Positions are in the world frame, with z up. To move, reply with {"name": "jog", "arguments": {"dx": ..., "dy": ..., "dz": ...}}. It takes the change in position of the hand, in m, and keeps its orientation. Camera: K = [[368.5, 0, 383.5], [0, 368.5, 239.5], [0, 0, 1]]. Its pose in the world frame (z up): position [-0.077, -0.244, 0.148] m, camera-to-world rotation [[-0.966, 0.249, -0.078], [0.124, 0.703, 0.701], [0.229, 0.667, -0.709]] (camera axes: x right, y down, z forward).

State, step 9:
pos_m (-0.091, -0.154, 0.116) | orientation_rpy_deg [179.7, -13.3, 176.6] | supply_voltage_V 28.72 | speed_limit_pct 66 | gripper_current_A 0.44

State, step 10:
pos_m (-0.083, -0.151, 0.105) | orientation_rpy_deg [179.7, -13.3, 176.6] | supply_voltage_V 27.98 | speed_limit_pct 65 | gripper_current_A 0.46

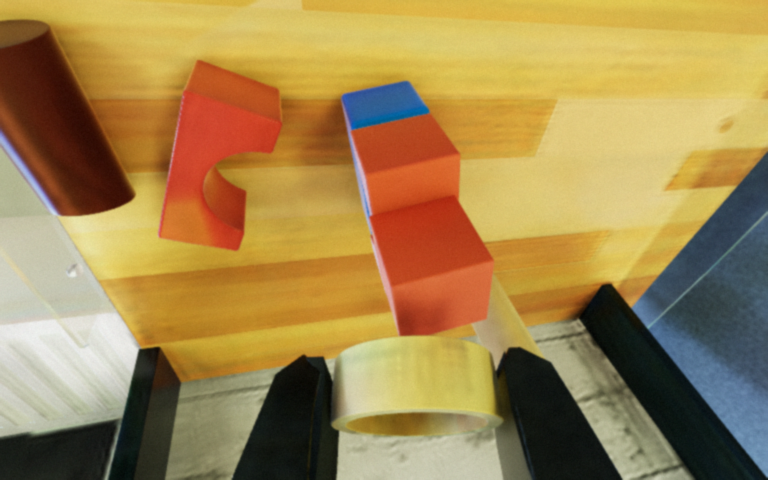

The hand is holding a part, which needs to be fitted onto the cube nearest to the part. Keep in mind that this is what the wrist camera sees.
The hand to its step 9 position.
{"name": "jog", "arguments": {"dx": -0.008, "dy": -0.003, "dz": 0.011}}

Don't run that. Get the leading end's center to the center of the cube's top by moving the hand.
{"name": "jog", "arguments": {"dx": -0.014, "dy": 0.000, "dz": -0.014}}
